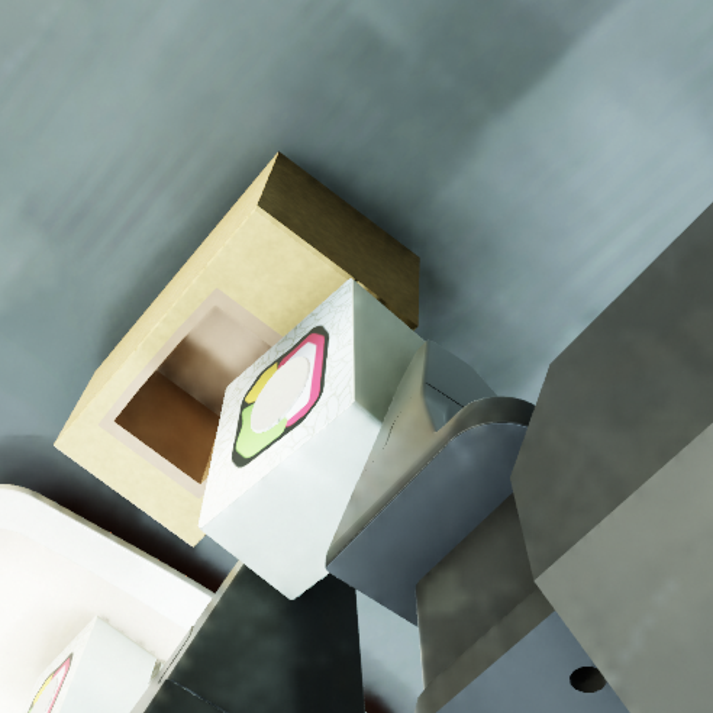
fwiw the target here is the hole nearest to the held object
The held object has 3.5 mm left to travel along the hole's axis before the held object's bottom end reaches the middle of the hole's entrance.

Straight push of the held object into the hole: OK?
No. Swing the held object's rear end 5° to the left, pivoting on its leading end. Turn it 6° anticlockwise, as seen from its rear end. Shift the held object 22 mm to the left and 20 mm away from the viewer. Then guide it straight in.

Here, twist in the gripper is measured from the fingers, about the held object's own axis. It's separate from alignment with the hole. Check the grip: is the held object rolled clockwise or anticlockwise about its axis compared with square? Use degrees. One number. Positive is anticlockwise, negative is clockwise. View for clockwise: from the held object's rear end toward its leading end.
-8
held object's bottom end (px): (325,365)
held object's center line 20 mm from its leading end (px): (322,434)
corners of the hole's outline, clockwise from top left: (213,303), (309,375), (201,485), (111,420)
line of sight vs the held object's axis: 36°
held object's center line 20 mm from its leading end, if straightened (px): (313,433)
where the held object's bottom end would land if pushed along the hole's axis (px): (327,355)
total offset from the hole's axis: 30 mm
